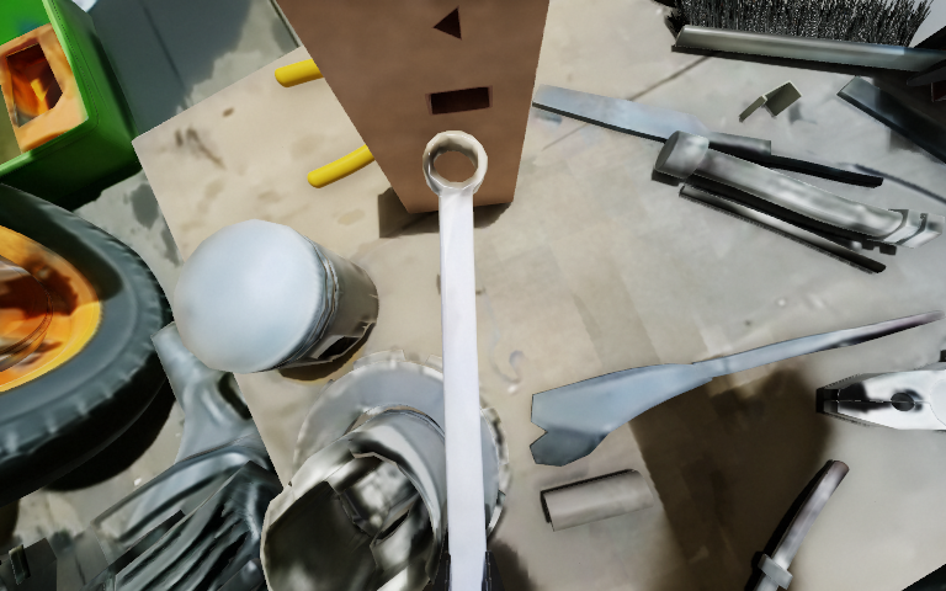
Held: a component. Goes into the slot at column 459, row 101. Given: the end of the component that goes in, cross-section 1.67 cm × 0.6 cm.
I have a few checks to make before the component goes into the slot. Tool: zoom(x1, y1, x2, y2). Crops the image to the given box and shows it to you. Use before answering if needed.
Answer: zoom(270, 0, 690, 420)
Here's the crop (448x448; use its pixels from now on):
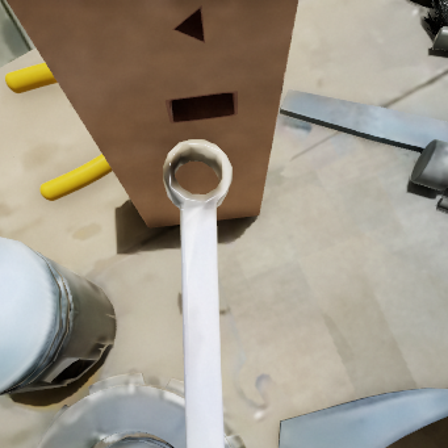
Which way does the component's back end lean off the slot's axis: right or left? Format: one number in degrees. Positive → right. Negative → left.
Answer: -3.8
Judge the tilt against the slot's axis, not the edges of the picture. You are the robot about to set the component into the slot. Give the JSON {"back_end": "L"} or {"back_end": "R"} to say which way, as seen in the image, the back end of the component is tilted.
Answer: {"back_end": "L"}
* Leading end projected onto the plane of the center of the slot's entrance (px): (189, 67)
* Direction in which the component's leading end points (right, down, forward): [-0.03, -1.00, 0.09]
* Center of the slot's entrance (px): (202, 108)
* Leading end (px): (196, 145)
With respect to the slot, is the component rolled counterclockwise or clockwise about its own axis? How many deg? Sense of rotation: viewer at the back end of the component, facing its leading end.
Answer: Clockwise, 11.4°
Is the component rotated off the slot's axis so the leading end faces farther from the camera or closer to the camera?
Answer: Closer
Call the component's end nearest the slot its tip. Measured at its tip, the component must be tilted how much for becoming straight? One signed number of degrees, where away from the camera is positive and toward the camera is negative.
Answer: +3.2°
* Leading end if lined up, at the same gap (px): (209, 176)
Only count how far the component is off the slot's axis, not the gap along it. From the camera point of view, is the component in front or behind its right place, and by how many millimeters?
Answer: In front, 14 mm
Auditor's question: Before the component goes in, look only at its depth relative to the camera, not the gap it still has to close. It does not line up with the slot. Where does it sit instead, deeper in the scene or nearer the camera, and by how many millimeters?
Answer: Nearer the camera, 14 mm
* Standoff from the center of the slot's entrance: 23 mm
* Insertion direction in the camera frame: [-0.10, -0.98, 0.15]
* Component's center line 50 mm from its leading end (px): (202, 347)
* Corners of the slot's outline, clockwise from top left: (168, 100), (234, 91), (234, 115), (173, 122)
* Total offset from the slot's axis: 14 mm
